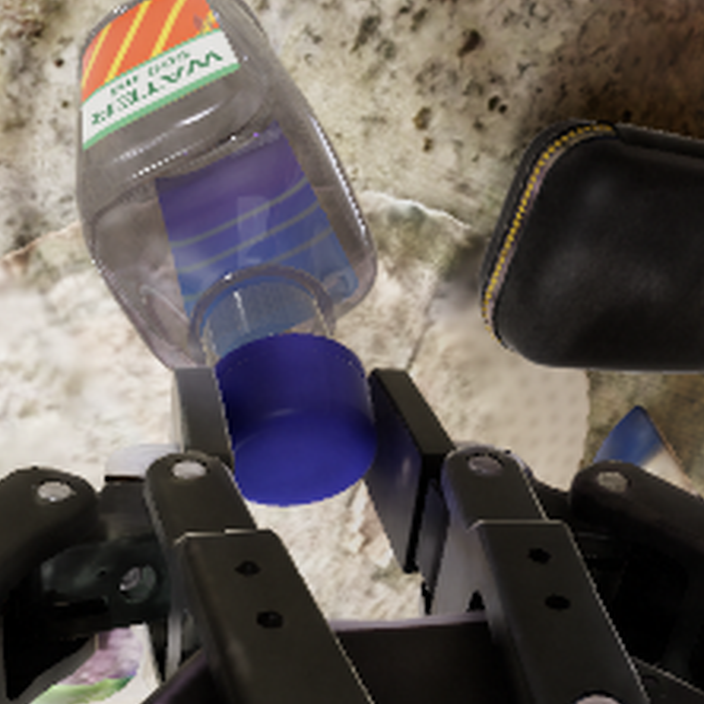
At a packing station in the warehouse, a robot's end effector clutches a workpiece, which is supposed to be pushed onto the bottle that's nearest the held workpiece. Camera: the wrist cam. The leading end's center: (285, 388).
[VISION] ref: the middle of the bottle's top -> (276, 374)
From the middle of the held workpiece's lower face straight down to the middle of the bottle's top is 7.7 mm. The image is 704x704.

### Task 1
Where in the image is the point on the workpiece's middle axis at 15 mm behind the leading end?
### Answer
(293, 452)
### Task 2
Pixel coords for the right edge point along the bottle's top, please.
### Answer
(338, 354)
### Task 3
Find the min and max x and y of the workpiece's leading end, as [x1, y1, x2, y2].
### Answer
[203, 331, 366, 439]
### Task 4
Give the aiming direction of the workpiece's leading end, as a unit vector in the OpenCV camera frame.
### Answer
[-0.01, -0.63, 0.77]
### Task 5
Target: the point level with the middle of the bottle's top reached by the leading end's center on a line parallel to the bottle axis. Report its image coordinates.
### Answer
(276, 363)
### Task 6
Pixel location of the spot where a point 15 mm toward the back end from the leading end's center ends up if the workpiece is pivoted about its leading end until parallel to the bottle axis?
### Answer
(302, 443)
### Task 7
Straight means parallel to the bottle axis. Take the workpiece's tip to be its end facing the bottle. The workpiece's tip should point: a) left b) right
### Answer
a
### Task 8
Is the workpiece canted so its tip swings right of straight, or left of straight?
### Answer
Right
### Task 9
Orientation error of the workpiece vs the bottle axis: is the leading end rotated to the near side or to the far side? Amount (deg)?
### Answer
near side, 6°
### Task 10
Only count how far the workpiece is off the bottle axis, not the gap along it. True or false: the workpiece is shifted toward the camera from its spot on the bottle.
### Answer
True
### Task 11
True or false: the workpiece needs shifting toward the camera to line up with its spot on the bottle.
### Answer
False
